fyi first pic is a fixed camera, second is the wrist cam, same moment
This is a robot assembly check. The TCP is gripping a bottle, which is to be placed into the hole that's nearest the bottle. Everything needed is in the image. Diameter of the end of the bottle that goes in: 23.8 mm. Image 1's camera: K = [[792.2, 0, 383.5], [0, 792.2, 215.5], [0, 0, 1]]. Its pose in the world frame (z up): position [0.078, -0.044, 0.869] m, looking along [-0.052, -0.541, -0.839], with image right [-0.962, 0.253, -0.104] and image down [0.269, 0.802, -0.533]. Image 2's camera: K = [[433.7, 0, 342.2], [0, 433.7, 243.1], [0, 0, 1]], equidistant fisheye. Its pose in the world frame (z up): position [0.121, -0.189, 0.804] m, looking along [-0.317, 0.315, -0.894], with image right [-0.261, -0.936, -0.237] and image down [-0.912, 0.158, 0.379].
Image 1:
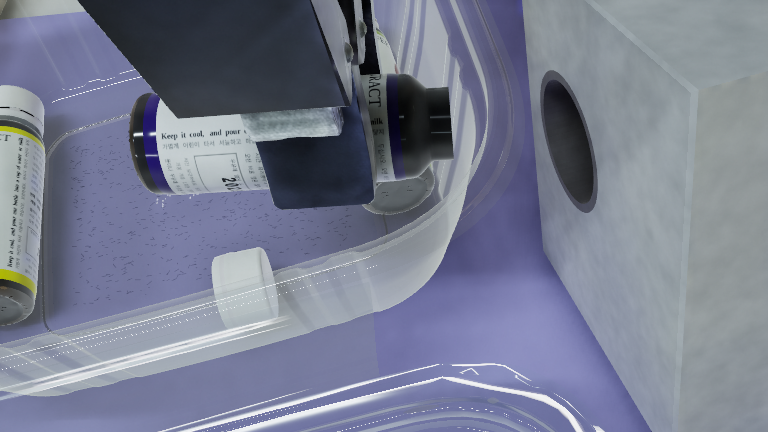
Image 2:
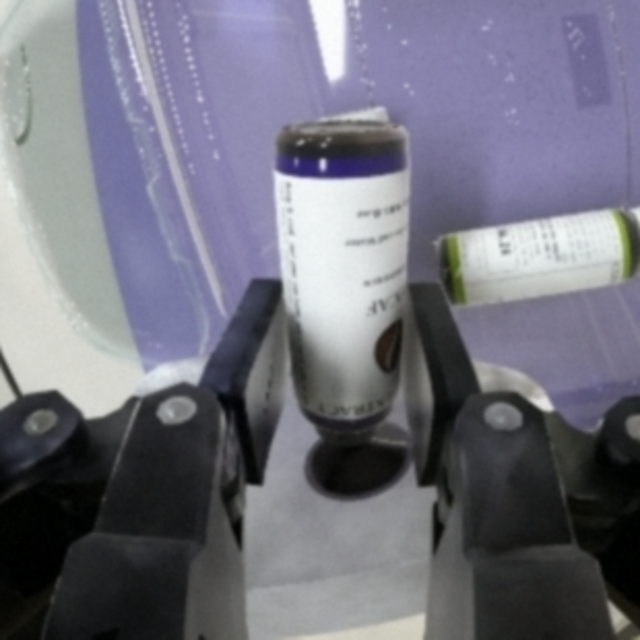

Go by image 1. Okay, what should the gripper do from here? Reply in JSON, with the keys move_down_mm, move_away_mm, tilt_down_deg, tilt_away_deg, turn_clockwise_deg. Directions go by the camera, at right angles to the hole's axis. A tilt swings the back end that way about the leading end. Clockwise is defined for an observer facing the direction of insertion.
{"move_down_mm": 11.0, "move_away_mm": 4.8, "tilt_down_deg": 12, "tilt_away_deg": -8, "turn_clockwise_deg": 0}
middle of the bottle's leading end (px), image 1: (451, 123)
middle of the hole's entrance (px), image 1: (567, 142)
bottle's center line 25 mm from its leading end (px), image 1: (339, 131)
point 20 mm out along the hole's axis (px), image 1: (483, 165)
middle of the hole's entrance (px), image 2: (357, 457)
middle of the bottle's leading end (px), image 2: (347, 422)
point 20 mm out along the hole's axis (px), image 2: (340, 410)
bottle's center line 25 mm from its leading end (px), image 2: (345, 341)
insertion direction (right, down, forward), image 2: [0.26, 0.91, 0.32]
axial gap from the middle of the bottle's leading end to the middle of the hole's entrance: 25.3 mm
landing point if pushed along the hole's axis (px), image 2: (370, 484)
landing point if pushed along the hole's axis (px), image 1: (561, 93)
